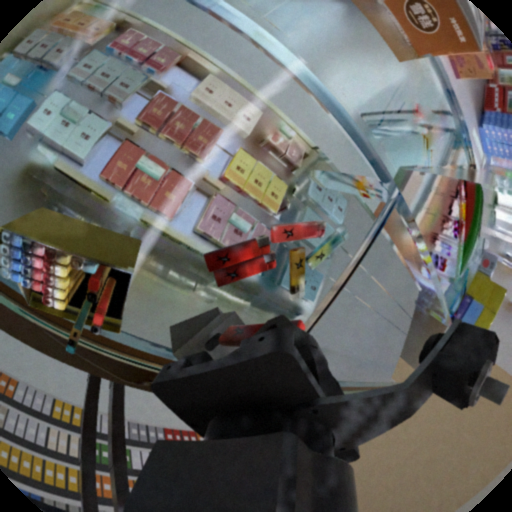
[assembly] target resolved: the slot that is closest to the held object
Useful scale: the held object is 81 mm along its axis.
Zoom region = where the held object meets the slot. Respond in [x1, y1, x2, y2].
[190, 290, 290, 390]
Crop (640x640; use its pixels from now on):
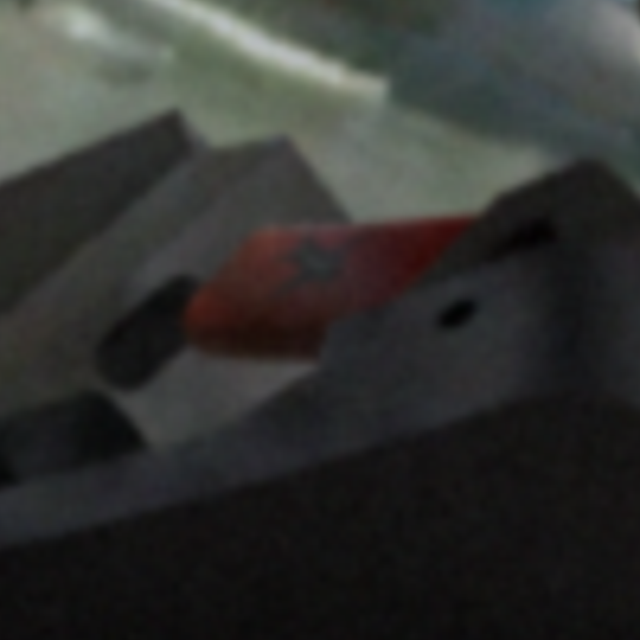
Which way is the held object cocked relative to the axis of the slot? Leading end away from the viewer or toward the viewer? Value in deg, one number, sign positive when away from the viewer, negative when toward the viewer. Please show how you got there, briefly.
Leading end at (232, 293)
30 mm back along its center line: (377, 291)
If it were straight, that would be at (329, 294)
The difference has a component of 51.6 px away from the viewer
At about 6.73 px/mm, that's 51.6 / 6.73 = 7.7 mm
Its tail end leans asin(7.7 / 30) = 15° that way, so its leading end points toward the viewer
So: -15
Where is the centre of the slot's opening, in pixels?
(154, 333)
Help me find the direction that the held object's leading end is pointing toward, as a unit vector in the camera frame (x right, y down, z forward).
[-0.73, 0.25, 0.64]
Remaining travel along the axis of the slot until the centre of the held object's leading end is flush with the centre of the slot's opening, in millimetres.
Hard to tell at this size: about 21 to 47 mm. A closer look would settle it.
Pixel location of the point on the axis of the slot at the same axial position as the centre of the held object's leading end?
(233, 341)
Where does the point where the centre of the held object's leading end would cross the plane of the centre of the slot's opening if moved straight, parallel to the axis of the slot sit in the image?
(154, 290)
